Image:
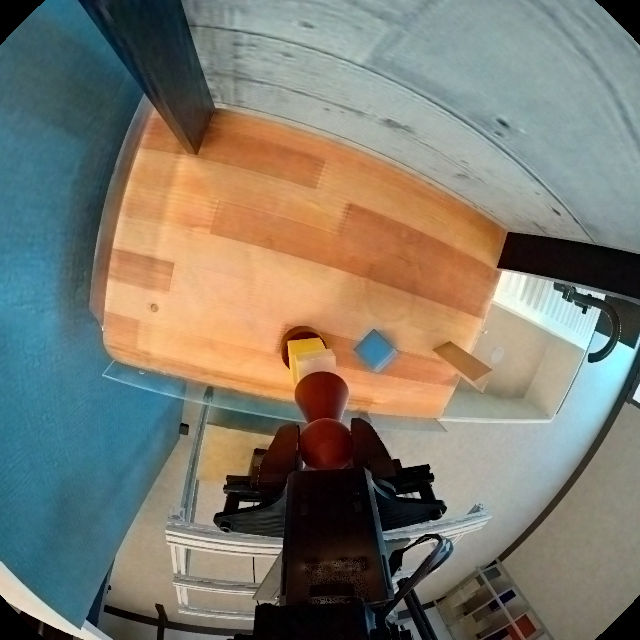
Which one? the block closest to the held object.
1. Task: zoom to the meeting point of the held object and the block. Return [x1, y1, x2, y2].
[270, 330, 430, 490]
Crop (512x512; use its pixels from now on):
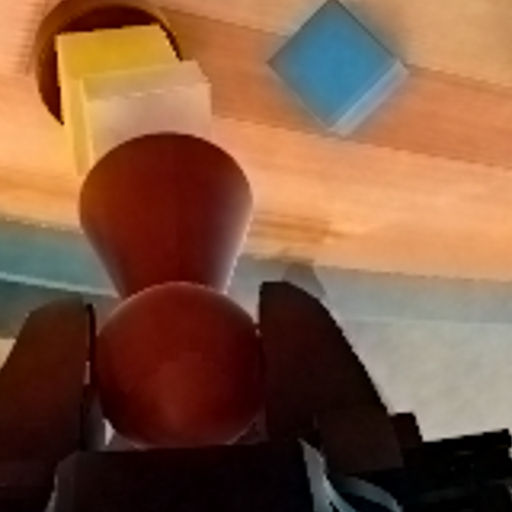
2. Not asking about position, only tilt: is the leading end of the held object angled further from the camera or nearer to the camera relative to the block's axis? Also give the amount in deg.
3.7° further
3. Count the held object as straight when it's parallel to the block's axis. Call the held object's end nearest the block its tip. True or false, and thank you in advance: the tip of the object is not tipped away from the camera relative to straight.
False
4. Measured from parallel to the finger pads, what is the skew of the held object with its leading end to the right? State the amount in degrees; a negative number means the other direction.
-0.6
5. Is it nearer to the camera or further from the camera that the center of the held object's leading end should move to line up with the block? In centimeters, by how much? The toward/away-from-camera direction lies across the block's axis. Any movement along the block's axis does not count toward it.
0.86 cm nearer
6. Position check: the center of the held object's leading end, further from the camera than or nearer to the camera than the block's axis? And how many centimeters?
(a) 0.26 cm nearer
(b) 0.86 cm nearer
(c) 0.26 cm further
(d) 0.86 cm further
d
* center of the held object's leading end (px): (165, 206)
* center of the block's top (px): (153, 147)
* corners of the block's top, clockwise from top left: (86, 101), (210, 82), (215, 188), (99, 207)
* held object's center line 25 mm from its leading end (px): (170, 271)
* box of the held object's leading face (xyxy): [78, 130, 251, 275]
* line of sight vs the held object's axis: 32.3°
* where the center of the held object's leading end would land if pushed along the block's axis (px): (155, 179)
